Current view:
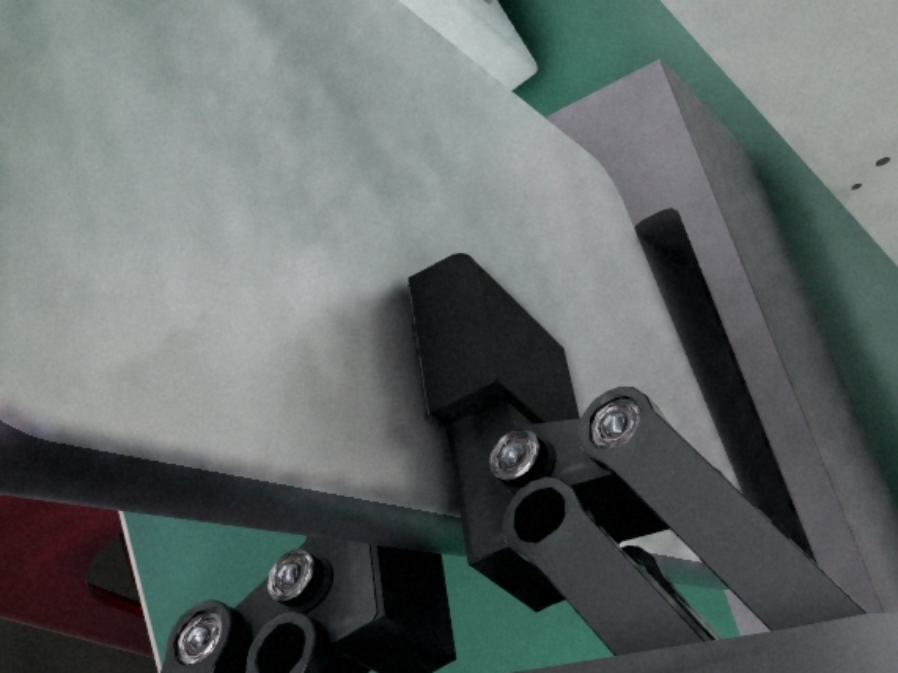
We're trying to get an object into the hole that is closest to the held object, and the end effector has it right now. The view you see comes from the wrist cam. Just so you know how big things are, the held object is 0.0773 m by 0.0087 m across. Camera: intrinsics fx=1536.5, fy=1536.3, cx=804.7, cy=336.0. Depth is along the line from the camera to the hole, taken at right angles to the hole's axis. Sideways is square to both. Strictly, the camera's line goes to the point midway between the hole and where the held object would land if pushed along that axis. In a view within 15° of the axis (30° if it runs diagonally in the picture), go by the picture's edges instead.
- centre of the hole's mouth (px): [725, 402]
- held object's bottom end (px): [668, 373]
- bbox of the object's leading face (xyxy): [576, 186, 768, 573]
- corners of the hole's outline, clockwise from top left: [630, 225], [675, 203], [829, 595], [780, 616]
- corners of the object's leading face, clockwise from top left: [576, 208], [618, 186], [768, 551], [721, 573]
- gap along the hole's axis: 21.4 mm
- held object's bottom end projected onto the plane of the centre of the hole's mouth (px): [709, 394]
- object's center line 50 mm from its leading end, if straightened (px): [541, 307]
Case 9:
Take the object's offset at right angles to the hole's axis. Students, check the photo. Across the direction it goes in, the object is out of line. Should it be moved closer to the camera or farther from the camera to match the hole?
Closer
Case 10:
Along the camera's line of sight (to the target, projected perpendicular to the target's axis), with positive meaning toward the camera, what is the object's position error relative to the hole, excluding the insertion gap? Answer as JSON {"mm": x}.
{"mm": -3.5}
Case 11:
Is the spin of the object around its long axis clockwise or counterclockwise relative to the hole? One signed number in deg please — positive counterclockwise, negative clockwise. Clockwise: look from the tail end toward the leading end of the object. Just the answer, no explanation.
1
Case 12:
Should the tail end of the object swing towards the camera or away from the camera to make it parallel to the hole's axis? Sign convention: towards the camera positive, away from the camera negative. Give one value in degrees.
-1
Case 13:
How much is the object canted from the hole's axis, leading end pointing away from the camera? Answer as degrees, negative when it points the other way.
1
